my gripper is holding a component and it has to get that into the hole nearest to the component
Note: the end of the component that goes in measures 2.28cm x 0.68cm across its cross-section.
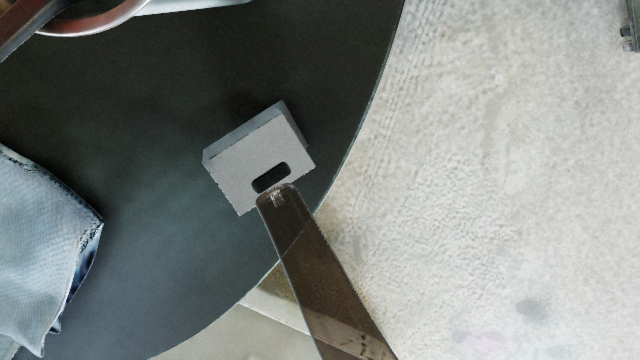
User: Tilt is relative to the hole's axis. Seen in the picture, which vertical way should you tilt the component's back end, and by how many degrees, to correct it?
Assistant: Up, 5°
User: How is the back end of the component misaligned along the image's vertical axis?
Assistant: Tilted down
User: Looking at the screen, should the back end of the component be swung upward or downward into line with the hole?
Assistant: upward
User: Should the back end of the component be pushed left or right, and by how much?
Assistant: Left, 2°
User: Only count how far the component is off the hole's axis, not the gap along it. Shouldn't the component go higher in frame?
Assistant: Yes
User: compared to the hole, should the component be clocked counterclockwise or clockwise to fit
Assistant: counterclockwise
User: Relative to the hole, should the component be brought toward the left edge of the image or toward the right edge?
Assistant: It should be brought toward the right edge.
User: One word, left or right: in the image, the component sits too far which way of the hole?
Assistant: left
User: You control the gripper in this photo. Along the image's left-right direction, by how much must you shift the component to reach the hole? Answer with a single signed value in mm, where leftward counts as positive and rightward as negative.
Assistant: -2.7 mm
